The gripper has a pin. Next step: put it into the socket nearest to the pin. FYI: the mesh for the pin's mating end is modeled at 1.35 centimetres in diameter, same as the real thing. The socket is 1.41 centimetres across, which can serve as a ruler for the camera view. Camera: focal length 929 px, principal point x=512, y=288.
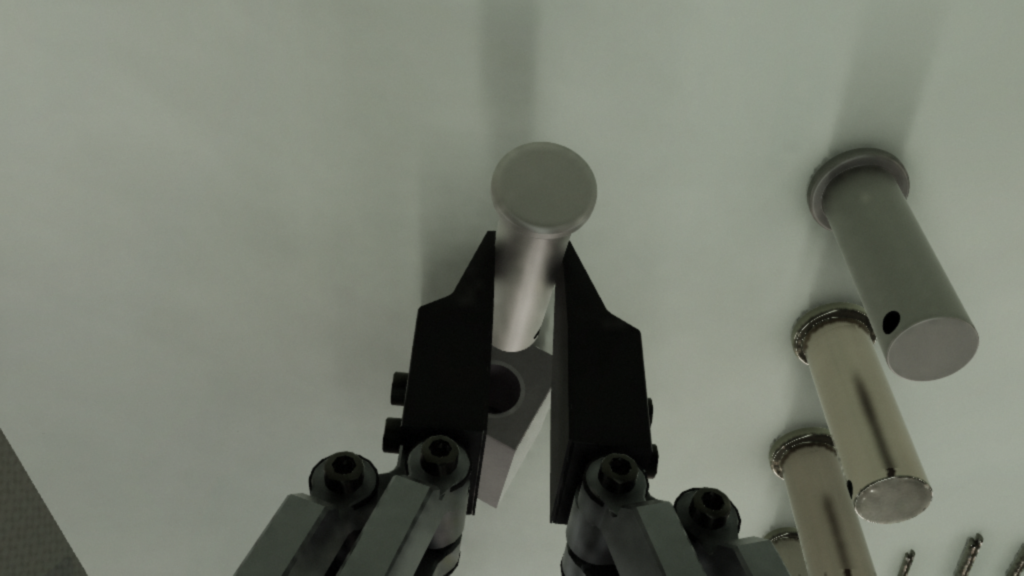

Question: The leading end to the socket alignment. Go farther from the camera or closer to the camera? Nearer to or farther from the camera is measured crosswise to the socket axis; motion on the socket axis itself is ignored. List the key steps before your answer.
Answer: Leading end at x=510, y=325, socket at x=494, y=388
Gap along the axis ≈ 35.2 mm
Pushed straight in, it lands at x=496, y=386
Its miss has a component of 2.2 px farther from the camera
Scale that way ≈ 3.46 px/mm
Offset = 2.2 / 3.46 = 0.6 mm
So: Closer
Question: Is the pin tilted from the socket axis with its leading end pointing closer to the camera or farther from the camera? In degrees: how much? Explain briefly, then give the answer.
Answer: If it were straight, the pin would be seen about 28° from end-on
It's seen about 23° from end-on
Its back end leans 28 - 23 = 5° closer to the camera, so its leading end points farther from the camera
So: Farther, 5°
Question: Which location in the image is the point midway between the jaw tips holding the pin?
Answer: x=526, y=245
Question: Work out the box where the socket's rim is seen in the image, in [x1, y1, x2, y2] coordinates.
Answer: [467, 364, 520, 413]
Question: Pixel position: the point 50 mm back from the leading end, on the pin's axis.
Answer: x=535, y=222
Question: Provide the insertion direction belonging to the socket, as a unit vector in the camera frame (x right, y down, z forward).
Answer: [-0.11, 0.50, 0.86]
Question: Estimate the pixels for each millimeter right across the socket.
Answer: 3.8
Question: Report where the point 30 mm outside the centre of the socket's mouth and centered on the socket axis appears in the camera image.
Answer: x=506, y=337
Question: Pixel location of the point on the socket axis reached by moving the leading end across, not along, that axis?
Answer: x=508, y=327
